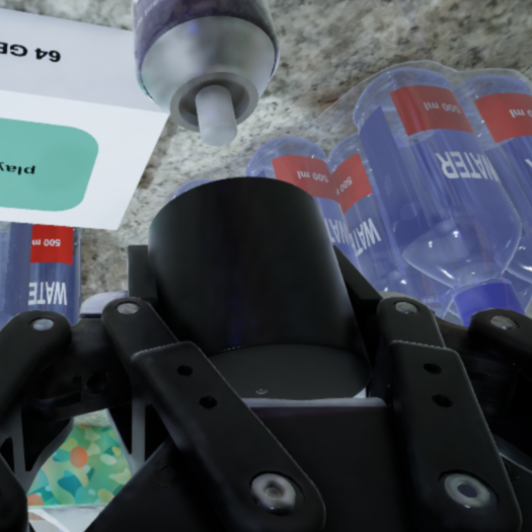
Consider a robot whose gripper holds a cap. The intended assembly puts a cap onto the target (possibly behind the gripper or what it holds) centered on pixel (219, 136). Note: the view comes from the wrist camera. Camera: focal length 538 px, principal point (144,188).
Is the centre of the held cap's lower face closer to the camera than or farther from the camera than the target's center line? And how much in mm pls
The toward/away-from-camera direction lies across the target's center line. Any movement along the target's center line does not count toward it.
4.9 mm farther
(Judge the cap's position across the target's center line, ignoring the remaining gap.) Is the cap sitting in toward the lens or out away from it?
out
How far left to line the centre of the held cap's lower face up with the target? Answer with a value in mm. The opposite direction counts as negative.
-0.9
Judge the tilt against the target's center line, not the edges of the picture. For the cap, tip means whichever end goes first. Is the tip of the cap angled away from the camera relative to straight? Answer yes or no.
yes
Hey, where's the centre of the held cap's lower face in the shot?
(233,234)
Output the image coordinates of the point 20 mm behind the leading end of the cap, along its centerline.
(244,294)
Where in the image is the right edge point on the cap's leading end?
(322,220)
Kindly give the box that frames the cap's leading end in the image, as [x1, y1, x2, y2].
[147, 176, 321, 280]
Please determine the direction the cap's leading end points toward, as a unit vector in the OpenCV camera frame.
[-0.04, -0.75, 0.66]
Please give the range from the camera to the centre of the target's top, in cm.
17.6 cm
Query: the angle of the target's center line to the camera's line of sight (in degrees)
52
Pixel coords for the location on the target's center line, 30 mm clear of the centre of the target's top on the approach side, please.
(233,216)
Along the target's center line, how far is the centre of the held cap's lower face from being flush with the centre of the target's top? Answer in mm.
33.2 mm
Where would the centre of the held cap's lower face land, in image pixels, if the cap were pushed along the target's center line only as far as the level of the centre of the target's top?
(218,146)
